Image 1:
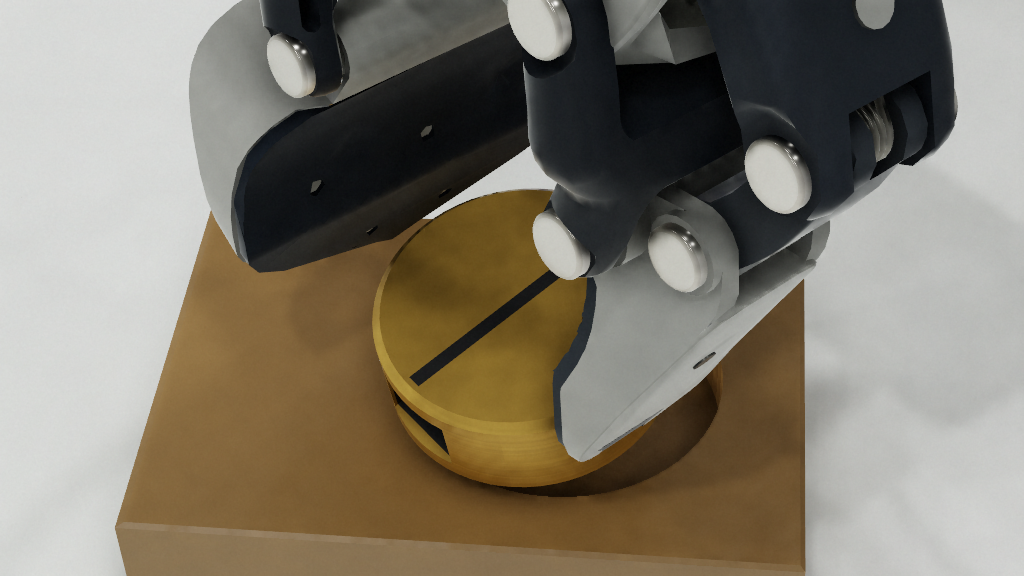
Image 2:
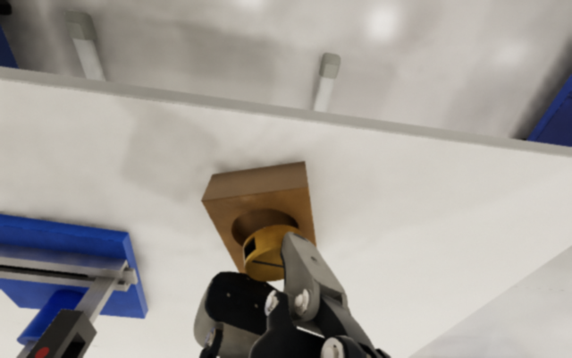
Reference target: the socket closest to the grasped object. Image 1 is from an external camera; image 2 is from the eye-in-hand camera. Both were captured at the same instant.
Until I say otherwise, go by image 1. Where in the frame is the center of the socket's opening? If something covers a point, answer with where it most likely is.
(562, 373)

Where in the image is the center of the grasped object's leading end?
(532, 366)

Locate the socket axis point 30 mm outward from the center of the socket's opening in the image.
(561, 219)

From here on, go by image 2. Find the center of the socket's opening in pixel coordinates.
(265, 232)

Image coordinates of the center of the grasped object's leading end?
(273, 243)

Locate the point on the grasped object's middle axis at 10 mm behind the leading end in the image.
(276, 256)

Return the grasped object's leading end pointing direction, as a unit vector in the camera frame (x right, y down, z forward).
[-0.21, -0.63, 0.75]

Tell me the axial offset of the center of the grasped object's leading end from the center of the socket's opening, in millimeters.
6

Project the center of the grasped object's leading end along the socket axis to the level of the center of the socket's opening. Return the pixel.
(274, 235)

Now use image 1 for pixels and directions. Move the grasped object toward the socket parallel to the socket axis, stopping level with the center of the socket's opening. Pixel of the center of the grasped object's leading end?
(532, 397)

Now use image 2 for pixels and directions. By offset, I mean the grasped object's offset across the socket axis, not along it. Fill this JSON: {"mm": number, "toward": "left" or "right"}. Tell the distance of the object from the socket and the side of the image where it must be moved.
{"mm": 6, "toward": "left"}

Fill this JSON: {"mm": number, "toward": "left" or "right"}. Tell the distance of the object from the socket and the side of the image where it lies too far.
{"mm": 6, "toward": "right"}

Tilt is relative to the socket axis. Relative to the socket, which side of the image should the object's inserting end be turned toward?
Right

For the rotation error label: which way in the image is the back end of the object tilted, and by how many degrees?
Right, 12°

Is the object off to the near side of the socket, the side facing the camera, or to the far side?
far

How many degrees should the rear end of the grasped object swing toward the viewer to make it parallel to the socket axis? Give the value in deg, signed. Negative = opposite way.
2

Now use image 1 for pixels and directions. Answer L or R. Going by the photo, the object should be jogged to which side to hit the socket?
R

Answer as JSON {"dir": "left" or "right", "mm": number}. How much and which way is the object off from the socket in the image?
{"dir": "left", "mm": 4}
